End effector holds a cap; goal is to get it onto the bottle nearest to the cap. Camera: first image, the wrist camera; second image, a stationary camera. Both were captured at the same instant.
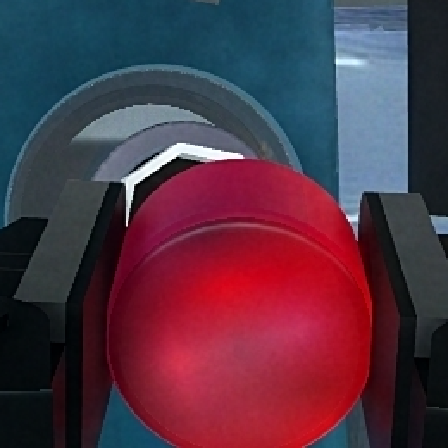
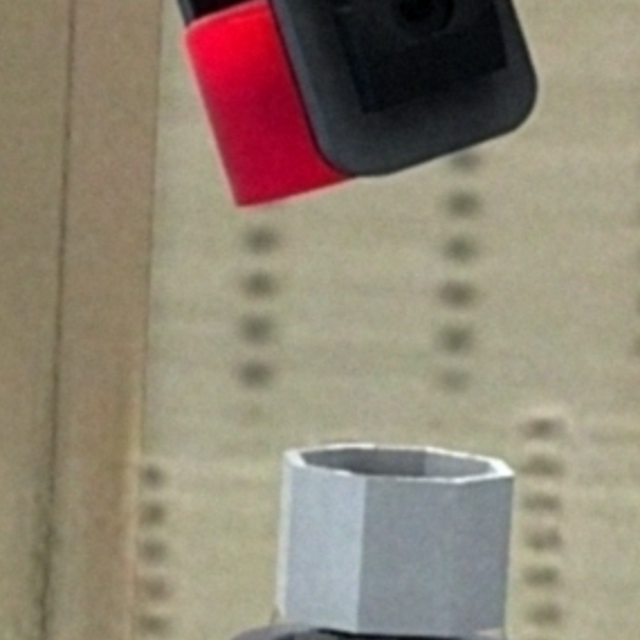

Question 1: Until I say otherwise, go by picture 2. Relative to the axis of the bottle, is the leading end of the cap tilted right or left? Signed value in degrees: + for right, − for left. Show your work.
Leading end at [375, 162]
10 mm back along its center line: [346, 68]
If it were straight, that would be at [381, 64]
The difference has a component of 35.1 px left
At about 9.87 px/mm, that's 35.1 / 9.87 = 3.6 mm
Its tail end leans asin(3.6 / 10) = 21° that way, so its leading end points right
So: +21
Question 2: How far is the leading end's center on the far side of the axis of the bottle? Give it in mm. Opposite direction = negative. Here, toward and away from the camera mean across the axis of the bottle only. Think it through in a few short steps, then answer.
Leading end at [375, 162], bottle at [398, 462]
Gap along the axis ≈ 31.2 mm
Pushed straight on, it lands at [356, 465]
Its miss has a component of 5.2 px toward the camera
Scale that way ≈ 1.43 px/mm
Offset = 5.2 / 1.43 = 3.6 mm
So: -3.6
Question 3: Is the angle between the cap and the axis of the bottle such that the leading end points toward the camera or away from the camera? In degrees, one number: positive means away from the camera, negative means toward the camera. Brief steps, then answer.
If it were straight, the cap would be seen about 85° from end-on
It's seen about 86° from end-on
Its tail end leans 86 - 85 = 1° away from the camera, so its leading end points toward the camera
So: -1
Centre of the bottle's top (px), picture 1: [196, 225]
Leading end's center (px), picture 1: [239, 274]
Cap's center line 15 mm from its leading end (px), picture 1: [240, 327]
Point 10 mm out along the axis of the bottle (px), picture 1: [203, 227]
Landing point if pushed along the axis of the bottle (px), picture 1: [211, 260]
